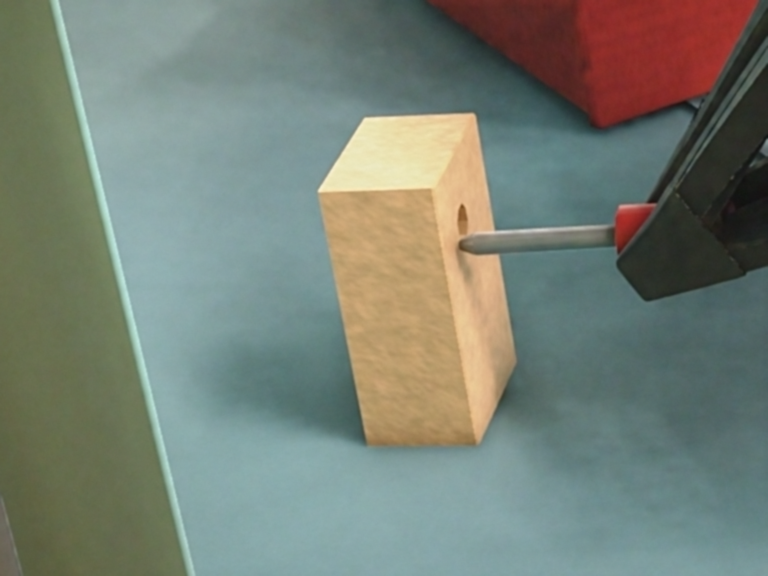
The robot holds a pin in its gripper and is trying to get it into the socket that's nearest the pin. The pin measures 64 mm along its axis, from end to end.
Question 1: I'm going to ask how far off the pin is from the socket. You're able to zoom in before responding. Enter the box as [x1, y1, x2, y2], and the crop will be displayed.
[400, 130, 600, 330]
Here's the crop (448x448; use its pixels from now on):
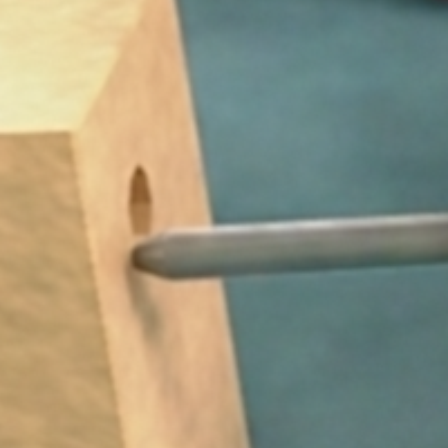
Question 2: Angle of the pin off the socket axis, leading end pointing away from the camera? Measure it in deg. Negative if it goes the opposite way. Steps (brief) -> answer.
If it were straight, the pin would be seen about 73° from end-on
It's seen about 76° from end-on
Its tail end leans 76 - 73 = 3° away from the camera, so its leading end points toward the camera
Answer: -3
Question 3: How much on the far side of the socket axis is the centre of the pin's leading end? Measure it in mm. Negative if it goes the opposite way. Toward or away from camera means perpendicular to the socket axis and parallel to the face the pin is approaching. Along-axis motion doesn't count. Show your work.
Leading end at (132, 257), socket at (140, 206)
Gap along the axis ≈ 1.0 mm
Pushed straight in, it lands at (123, 258)
Its miss has a component of 18.1 px toward the camera
Scale that way ≈ 2.74 px/mm
Offset = 18.1 / 2.74 = 6.6 mm
Answer: -6.6
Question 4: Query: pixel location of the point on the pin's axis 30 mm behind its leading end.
(416, 242)
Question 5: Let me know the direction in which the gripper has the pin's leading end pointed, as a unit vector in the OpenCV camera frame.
[-0.96, 0.05, 0.26]
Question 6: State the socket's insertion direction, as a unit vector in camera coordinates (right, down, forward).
[-0.95, 0.02, 0.31]
